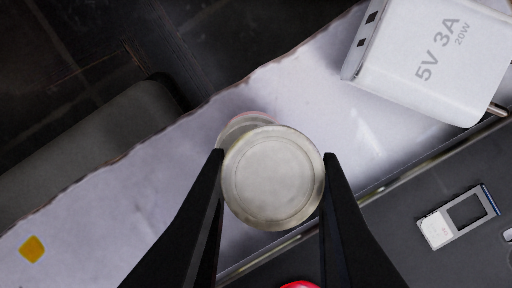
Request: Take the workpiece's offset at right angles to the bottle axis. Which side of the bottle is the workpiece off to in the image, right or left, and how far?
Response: Right, 6.6 mm
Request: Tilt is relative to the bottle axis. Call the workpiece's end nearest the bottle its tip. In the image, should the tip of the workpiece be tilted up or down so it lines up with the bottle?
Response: up
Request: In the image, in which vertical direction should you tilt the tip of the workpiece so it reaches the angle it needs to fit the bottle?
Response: Up
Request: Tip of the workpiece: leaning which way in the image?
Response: Right
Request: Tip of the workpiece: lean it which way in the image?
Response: Left
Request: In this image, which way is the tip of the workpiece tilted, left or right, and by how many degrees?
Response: Right, 3 degrees
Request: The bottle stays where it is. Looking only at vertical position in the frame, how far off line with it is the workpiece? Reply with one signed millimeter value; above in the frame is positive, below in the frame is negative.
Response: -3.2 mm
